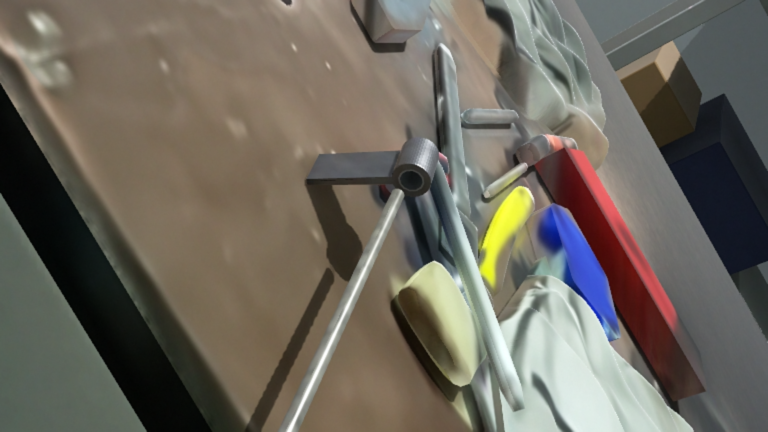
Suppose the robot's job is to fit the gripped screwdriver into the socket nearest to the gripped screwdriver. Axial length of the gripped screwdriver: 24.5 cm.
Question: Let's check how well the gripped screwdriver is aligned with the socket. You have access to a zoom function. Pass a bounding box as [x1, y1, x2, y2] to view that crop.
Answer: [350, 140, 450, 240]
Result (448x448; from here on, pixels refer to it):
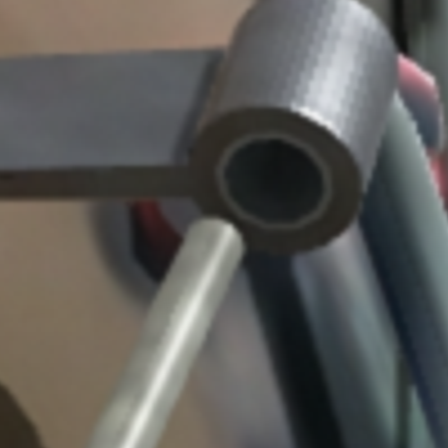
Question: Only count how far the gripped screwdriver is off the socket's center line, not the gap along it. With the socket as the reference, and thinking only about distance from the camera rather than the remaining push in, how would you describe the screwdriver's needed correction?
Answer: Closer to the camera
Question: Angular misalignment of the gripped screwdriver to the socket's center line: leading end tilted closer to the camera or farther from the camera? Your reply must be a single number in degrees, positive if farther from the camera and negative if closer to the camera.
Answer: 0
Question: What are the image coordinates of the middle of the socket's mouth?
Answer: (274, 181)
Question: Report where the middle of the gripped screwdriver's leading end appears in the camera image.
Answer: (214, 243)
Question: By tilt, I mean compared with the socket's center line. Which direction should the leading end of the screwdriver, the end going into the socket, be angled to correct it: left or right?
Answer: left
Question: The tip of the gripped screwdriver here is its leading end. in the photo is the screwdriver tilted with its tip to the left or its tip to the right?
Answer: right
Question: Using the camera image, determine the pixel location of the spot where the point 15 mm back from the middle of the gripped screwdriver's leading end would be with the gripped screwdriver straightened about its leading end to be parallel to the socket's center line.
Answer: (178, 346)
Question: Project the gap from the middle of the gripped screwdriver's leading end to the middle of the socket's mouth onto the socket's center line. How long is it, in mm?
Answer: 8 mm
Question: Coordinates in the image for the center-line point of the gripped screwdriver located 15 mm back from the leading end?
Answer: (168, 342)
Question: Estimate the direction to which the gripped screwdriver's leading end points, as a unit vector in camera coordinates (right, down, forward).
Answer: [0.27, -0.57, 0.78]
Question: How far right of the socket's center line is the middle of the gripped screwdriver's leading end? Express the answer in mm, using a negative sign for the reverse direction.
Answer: -3
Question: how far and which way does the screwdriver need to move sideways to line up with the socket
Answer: 3 mm right
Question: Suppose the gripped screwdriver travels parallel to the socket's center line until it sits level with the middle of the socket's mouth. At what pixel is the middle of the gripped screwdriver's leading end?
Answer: (233, 188)
